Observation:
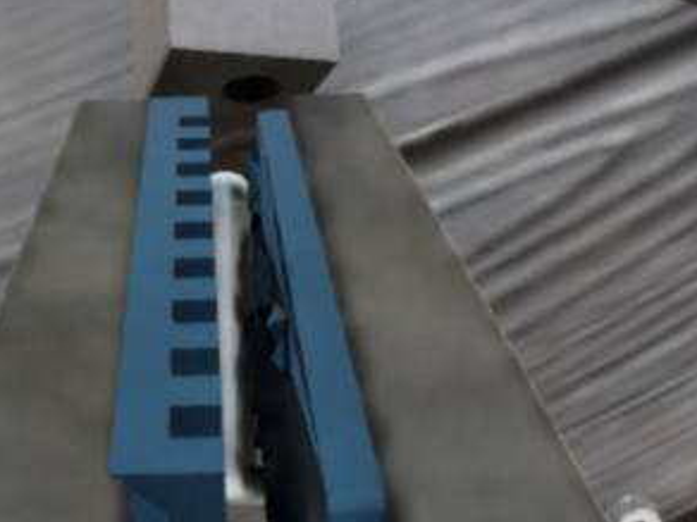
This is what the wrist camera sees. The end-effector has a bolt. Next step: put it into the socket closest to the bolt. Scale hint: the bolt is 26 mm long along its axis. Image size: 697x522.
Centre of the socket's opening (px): (251, 89)
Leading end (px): (223, 178)
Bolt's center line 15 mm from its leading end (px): (228, 361)
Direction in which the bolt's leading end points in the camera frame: [-0.03, -0.91, 0.42]
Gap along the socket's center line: 5.7 mm
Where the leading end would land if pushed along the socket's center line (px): (219, 115)
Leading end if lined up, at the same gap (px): (255, 156)
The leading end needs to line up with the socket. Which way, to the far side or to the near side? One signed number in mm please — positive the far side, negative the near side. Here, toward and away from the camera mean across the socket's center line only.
-4.6
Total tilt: 1°
